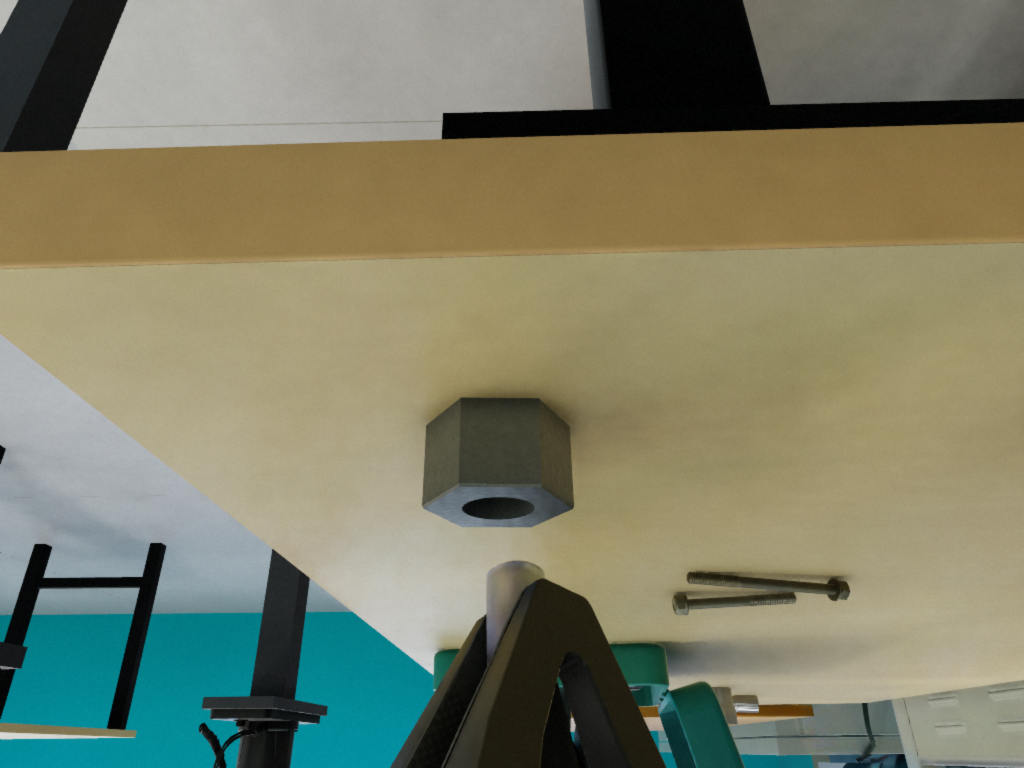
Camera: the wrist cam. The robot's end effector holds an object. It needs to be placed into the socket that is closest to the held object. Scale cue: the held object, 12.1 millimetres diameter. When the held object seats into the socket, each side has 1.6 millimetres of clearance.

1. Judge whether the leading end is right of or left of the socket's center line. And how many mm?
3.4 mm right

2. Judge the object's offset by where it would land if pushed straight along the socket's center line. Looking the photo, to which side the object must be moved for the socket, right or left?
Left

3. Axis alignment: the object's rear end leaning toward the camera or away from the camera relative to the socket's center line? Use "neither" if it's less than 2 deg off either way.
Toward

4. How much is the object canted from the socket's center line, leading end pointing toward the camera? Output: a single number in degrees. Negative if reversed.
-17

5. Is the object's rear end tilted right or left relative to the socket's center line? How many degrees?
1 deg right

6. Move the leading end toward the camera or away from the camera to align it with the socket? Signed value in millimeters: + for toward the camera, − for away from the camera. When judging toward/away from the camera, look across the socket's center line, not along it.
4.6

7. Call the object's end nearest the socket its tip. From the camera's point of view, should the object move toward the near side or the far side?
Toward the near side.
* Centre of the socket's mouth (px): [498, 508]
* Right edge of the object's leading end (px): [544, 573]
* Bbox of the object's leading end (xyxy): [486, 558, 544, 588]
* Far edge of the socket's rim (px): [498, 519]
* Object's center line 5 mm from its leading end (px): [516, 596]
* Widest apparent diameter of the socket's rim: 73 px
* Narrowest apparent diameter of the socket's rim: 22 px
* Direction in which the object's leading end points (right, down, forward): [-0.04, -0.70, 0.71]
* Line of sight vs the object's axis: 60 deg
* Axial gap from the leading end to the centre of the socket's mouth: 12.5 mm
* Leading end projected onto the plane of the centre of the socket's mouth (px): [514, 515]
